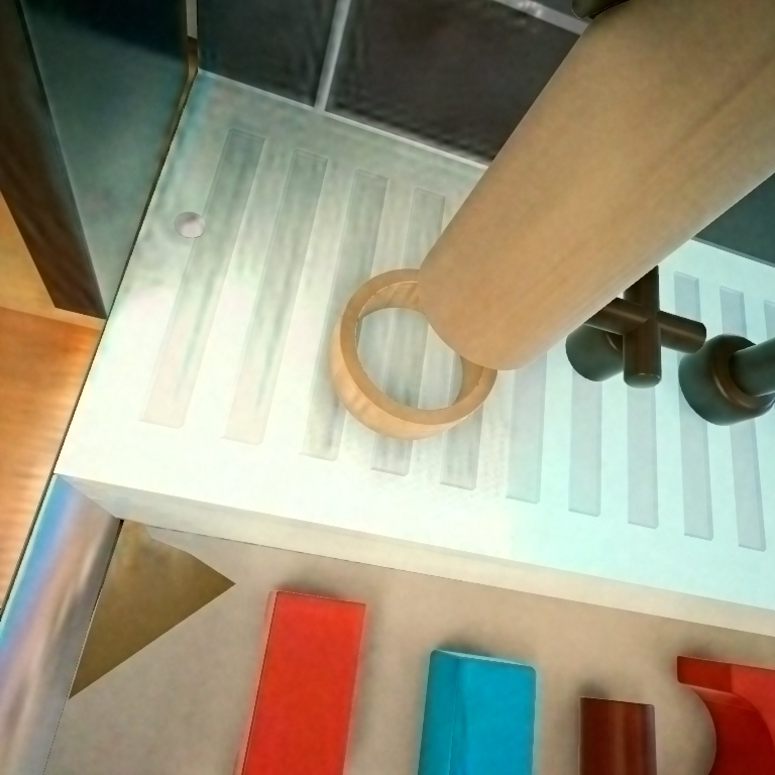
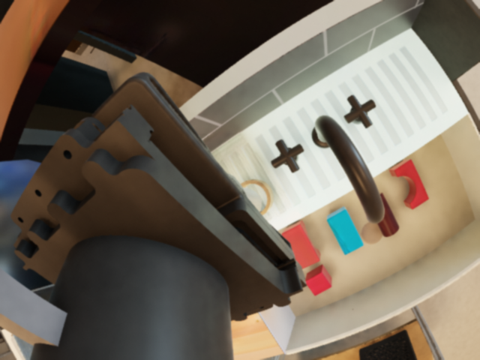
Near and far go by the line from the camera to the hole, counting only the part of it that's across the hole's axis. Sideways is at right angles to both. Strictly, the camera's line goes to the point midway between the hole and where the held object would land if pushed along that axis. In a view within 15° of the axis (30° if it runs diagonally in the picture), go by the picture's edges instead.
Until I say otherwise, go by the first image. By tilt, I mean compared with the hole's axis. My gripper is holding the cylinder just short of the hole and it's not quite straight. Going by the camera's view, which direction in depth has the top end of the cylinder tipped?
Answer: Away from the camera

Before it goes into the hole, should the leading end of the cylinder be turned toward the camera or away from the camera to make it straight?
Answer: away

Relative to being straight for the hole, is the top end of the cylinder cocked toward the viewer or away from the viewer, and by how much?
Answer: Away from the viewer, 9.4°

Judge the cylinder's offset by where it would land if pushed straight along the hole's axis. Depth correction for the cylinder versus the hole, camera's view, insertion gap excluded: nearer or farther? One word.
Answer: farther

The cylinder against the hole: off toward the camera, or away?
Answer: toward the camera

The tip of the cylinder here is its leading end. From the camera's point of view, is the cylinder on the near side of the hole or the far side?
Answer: The near side.

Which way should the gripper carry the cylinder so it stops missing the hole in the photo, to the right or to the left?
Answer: It should carry it to the left.
